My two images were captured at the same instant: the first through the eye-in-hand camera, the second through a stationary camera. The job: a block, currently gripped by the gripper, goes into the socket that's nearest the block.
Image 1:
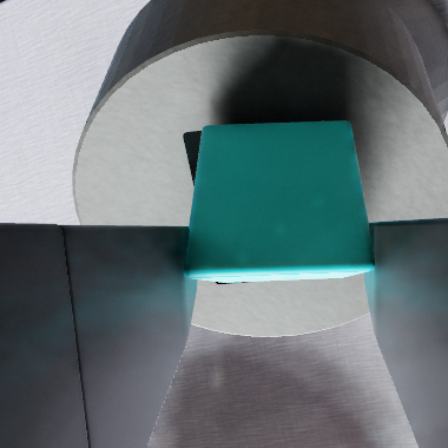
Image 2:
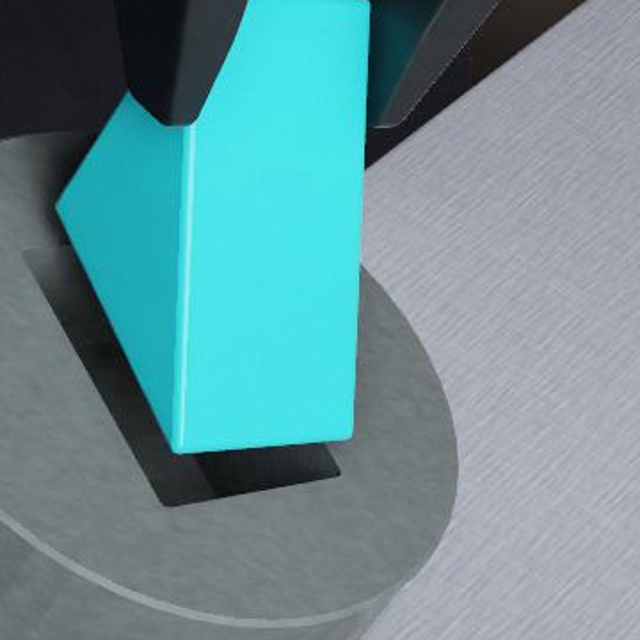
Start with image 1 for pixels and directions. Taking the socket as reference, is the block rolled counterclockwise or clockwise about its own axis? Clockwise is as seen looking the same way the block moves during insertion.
clockwise

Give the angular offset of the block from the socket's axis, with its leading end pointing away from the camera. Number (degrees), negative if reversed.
-1

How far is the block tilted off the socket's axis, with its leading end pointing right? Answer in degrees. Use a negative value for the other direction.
-1

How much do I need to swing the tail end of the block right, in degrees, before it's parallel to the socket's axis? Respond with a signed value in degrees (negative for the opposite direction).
-1

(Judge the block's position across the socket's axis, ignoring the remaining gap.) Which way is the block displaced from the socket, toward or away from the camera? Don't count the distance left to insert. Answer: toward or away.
toward

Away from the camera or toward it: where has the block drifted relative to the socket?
Toward it
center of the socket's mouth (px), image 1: (267, 209)
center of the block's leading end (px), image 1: (280, 204)
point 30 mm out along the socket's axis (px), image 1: (264, 311)
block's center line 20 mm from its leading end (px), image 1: (282, 271)
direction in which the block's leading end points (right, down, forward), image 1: [-0.05, -0.62, 0.79]
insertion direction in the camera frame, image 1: [-0.03, -0.61, 0.79]
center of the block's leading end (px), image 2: (200, 324)
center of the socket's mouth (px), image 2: (182, 363)
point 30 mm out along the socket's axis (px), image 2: (284, 213)
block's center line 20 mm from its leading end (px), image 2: (271, 226)
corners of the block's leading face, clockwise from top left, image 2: (49, 205), (227, 202), (350, 442), (170, 458)
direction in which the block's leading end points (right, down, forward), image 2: [-0.53, 0.65, 0.54]
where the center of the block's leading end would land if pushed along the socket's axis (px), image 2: (189, 339)
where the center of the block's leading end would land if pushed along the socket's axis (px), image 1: (280, 195)
